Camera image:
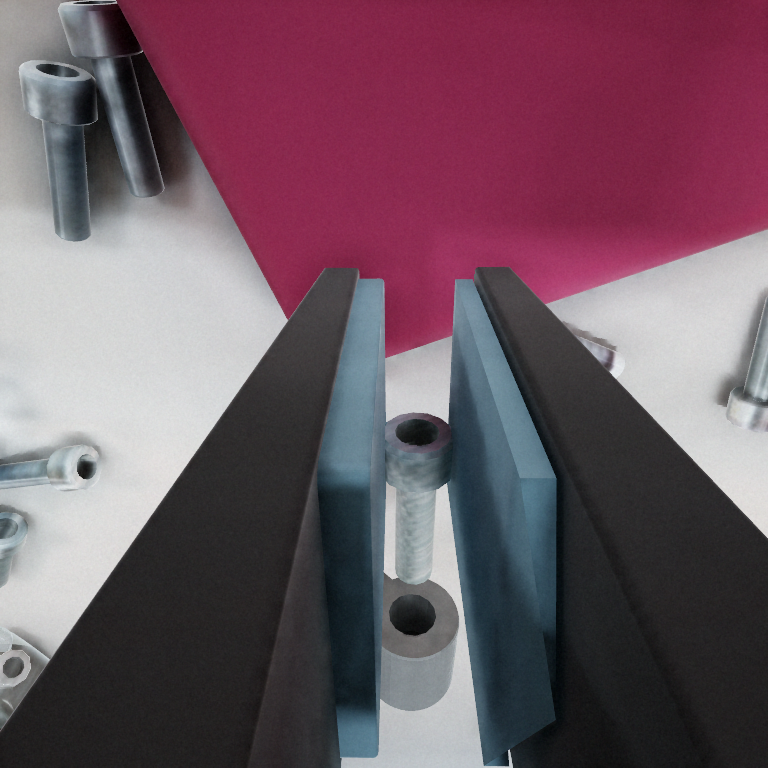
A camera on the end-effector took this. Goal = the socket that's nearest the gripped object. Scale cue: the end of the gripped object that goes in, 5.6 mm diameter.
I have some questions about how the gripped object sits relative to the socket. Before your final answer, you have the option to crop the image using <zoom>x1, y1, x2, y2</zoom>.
<zoom>220, 328, 660, 768</zoom>
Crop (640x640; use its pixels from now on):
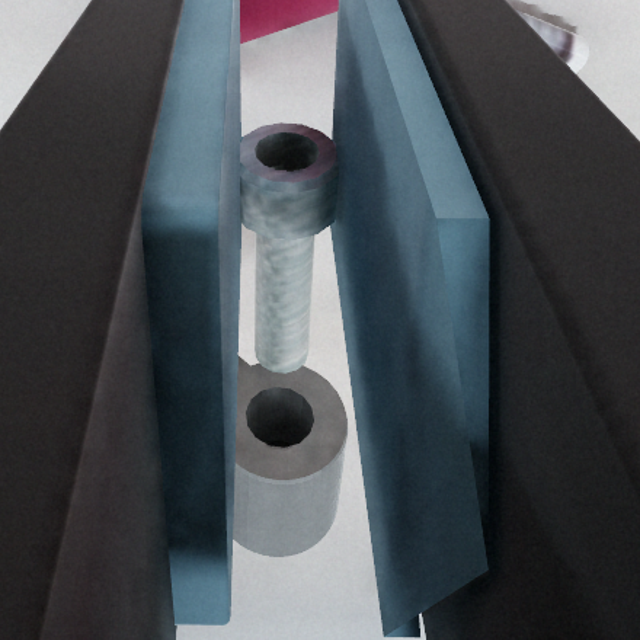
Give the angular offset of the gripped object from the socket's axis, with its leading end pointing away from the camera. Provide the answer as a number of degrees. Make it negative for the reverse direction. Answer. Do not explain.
0
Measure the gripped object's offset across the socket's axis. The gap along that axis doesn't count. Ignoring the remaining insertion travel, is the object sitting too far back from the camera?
No.
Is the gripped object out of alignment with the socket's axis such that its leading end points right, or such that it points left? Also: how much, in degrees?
1 deg right
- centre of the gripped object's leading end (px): (281, 353)
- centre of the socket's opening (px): (279, 416)
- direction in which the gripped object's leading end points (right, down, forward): [0.01, 0.85, 0.53]
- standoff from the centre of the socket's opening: 17.2 mm
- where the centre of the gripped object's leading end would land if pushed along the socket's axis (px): (275, 454)
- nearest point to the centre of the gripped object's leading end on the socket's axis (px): (285, 316)
